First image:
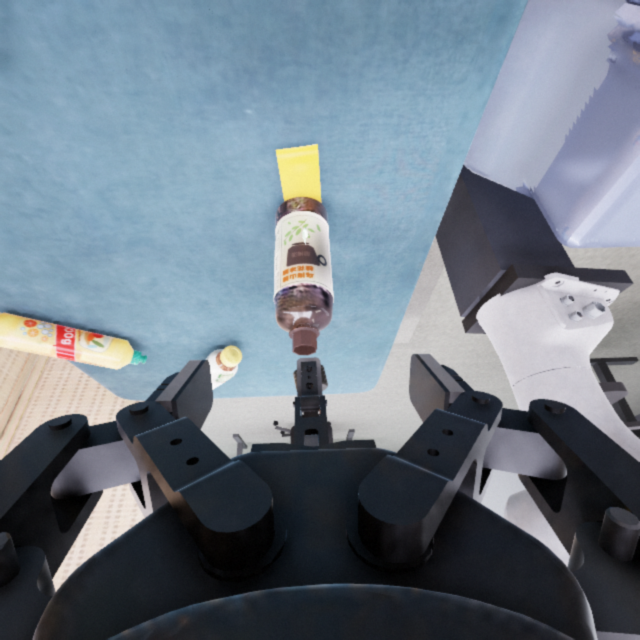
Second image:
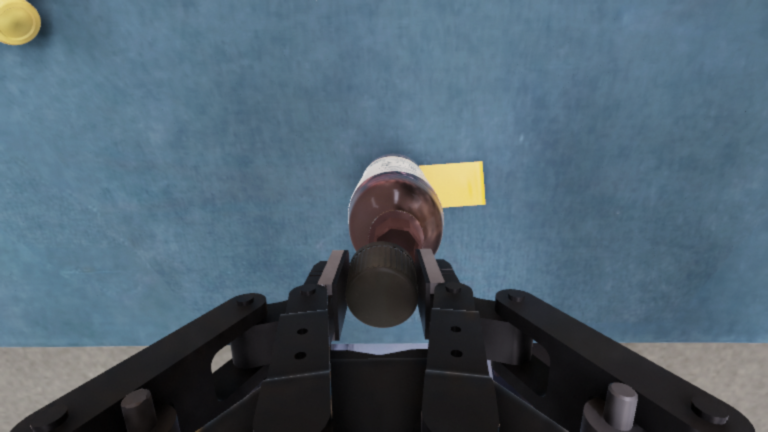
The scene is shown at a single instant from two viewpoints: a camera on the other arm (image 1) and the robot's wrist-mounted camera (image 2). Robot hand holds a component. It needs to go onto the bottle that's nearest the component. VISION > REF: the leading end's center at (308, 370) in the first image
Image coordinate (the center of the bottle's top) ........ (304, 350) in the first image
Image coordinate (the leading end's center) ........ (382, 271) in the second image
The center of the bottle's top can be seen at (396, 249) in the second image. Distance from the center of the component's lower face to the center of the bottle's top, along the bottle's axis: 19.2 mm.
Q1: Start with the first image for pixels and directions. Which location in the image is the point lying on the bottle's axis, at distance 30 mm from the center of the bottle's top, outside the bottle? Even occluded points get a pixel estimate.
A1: (305, 378)

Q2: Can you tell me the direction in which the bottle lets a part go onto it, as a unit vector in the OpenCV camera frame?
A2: [-0.04, -0.84, 0.53]

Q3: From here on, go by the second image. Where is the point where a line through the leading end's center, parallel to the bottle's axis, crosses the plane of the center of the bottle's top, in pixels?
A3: (383, 256)

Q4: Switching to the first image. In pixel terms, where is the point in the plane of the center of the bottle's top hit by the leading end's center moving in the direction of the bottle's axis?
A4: (308, 353)

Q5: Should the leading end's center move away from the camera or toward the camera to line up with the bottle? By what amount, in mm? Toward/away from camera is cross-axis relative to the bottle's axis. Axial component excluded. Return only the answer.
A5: Toward, 7 mm

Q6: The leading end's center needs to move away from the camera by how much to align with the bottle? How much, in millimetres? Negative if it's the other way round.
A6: -7

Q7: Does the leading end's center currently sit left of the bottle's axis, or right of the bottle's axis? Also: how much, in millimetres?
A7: Right, 3 mm

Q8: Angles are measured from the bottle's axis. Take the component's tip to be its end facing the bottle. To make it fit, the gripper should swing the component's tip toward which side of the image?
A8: Right

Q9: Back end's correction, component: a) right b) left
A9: b
